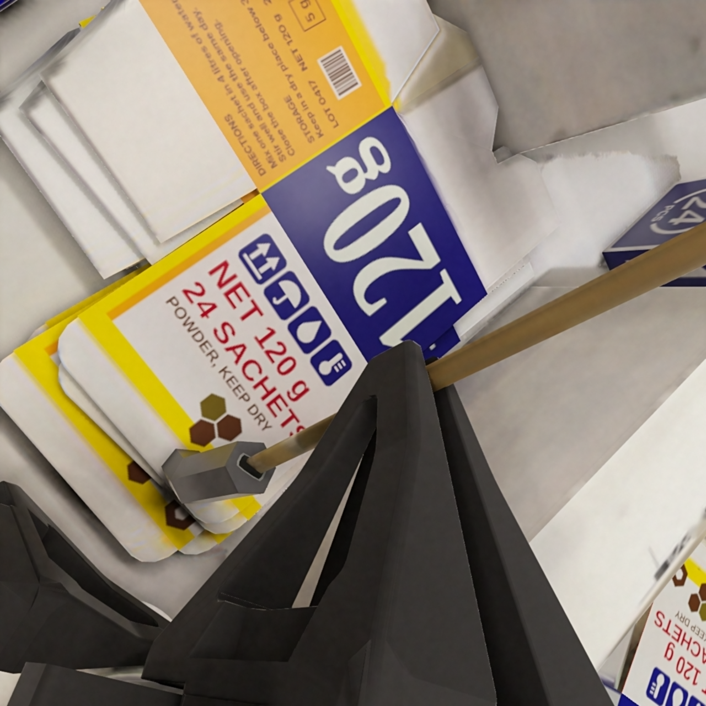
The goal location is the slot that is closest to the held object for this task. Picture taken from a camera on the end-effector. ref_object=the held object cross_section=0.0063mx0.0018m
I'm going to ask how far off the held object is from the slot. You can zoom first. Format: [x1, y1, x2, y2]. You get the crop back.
[210, 390, 310, 490]
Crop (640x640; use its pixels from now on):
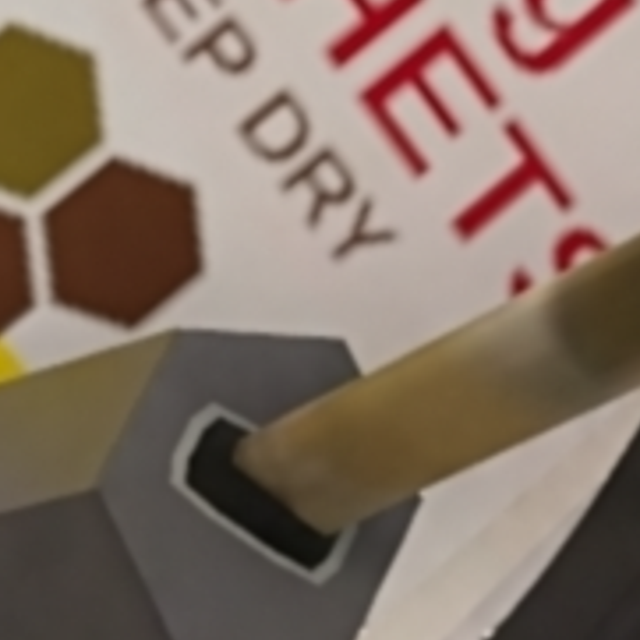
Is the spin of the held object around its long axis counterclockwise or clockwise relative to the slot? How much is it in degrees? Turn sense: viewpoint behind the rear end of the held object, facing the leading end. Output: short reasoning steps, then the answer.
Across its leading end, its midline runs from [236, 445] to [337, 525]
Matched to the slot, that would run from [233, 450] to [340, 521]
So it's rolled about 5° clockwise
Final answer: Clockwise, 5°
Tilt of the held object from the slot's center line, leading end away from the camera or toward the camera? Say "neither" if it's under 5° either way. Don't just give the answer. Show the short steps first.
Leading end at [287, 486]
20 mm back along its center line: [527, 367]
If it were straight, that would be at [528, 428]
The difference has a component of 14.5 px away from the camera
At about 19.17 px/mm, that's 14.5 / 19.17 = 0.8 mm
Its rear end leans asin(0.8 / 20) = 2° that way, so its leading end points toward the camera
Final answer: neither
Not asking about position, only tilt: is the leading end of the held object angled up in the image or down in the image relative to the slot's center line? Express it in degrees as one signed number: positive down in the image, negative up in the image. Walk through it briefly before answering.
Leading end at [287, 486]
20 mm back along its center line: [527, 367]
If it were straight, that would be at [528, 428]
The difference has a component of 59.5 px up in the image
At about 23.47 px/mm, that's 59.5 / 23.47 = 2.5 mm
Its rear end leans asin(2.5 / 20) = 7° that way, so its leading end points down in the image
Final answer: 7
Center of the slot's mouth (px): [266, 494]
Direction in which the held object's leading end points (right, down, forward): [-0.63, 0.39, 0.67]
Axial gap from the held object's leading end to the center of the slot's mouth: 1.1 mm
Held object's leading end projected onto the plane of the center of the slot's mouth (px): [275, 488]
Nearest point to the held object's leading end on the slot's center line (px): [277, 491]
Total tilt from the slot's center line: 8°
